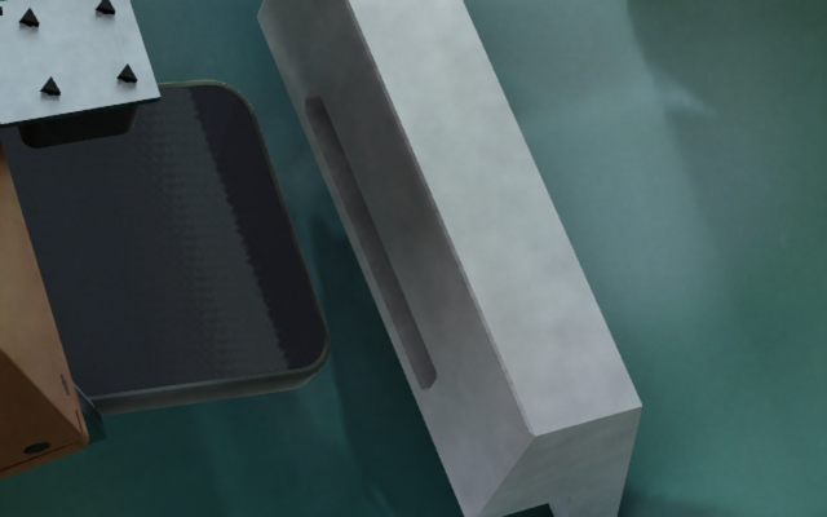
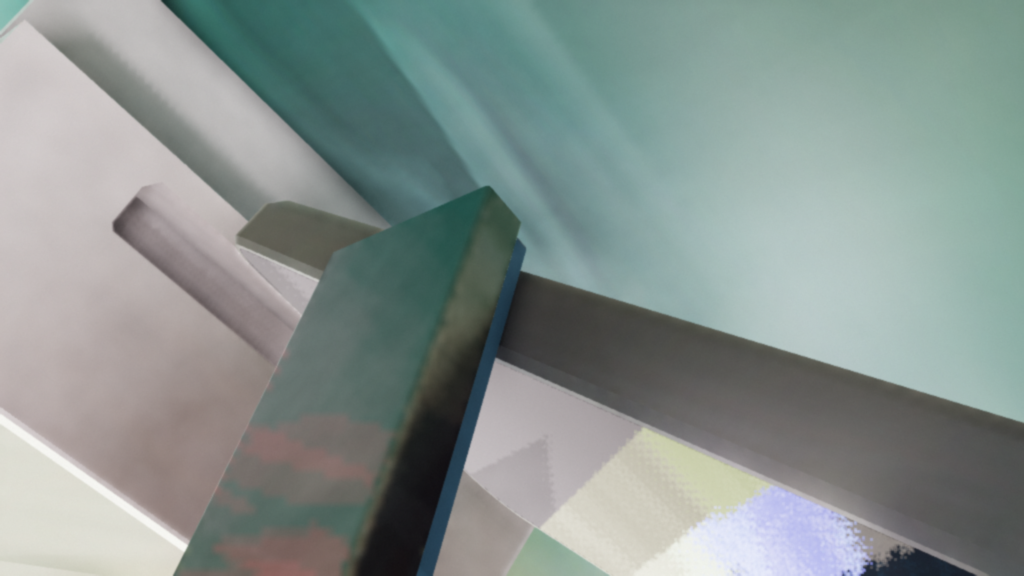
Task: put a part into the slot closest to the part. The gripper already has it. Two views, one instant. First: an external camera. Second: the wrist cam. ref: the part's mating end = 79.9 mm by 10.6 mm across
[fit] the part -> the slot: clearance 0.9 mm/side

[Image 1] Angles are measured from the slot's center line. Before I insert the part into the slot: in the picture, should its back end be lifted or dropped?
Dropped
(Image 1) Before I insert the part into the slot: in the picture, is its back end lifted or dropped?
Lifted
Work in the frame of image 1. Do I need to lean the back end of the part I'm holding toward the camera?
No.
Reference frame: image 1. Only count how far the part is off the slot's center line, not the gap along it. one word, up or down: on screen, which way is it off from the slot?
up
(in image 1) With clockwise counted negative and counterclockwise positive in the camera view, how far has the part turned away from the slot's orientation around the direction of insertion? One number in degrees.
-2°
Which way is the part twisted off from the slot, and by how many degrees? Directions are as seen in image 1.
Clockwise, 2°
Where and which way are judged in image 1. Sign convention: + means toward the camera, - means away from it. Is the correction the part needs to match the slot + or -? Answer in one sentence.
The correction is +.
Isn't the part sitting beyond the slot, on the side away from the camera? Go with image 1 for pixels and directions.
Yes
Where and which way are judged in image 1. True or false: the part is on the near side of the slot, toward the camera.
False
